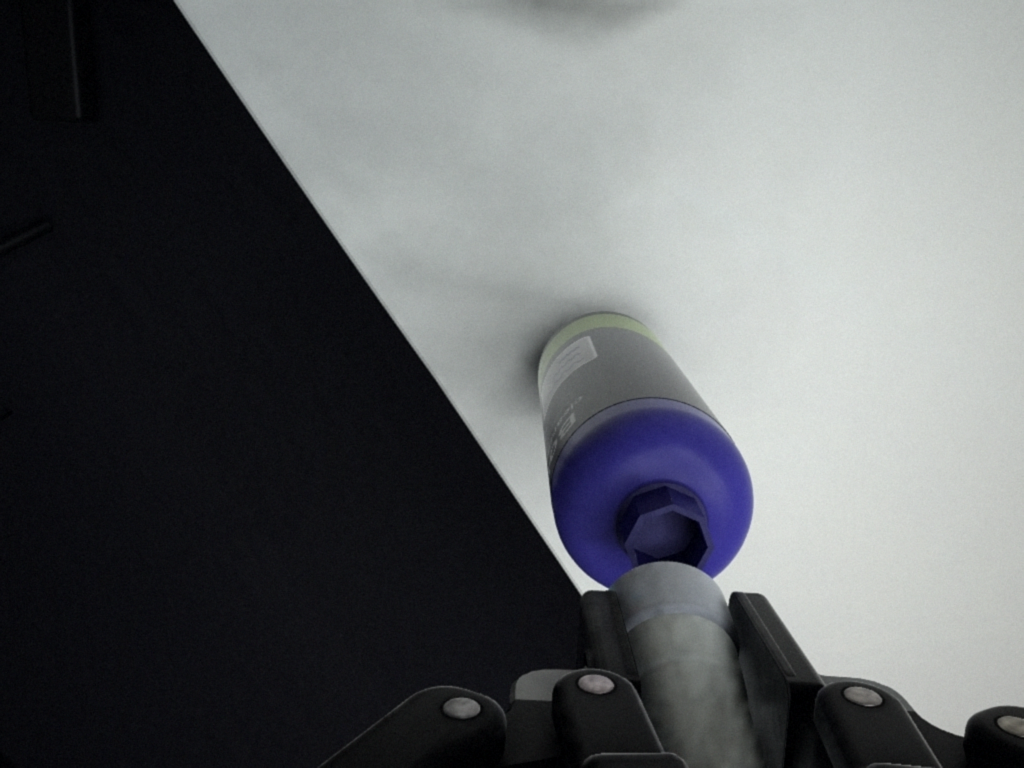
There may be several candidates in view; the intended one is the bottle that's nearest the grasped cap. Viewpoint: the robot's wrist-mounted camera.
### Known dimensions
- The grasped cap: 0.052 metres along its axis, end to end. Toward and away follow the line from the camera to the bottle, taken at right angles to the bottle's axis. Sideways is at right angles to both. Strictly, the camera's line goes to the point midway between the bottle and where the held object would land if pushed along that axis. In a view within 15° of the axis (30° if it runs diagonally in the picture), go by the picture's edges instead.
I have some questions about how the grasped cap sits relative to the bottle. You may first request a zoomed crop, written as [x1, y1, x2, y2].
[400, 338, 830, 768]
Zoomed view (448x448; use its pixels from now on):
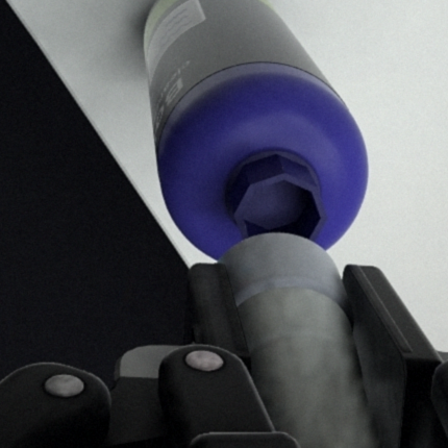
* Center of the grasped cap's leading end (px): x=273, y=288
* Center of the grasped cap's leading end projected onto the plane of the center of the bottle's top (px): x=254, y=230
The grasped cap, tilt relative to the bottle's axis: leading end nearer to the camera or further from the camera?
Nearer
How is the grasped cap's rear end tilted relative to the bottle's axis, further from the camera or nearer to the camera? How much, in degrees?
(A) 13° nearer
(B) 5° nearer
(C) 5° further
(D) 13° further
C
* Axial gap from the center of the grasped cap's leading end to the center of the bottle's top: 2.4 cm
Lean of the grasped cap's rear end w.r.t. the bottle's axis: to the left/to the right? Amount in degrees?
3° left
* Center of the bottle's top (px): x=280, y=216
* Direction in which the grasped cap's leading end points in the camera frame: [0.01, -0.36, 0.93]
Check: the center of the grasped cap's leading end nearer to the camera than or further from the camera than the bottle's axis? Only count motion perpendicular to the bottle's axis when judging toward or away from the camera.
Further
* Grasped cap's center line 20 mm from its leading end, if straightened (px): x=292, y=350
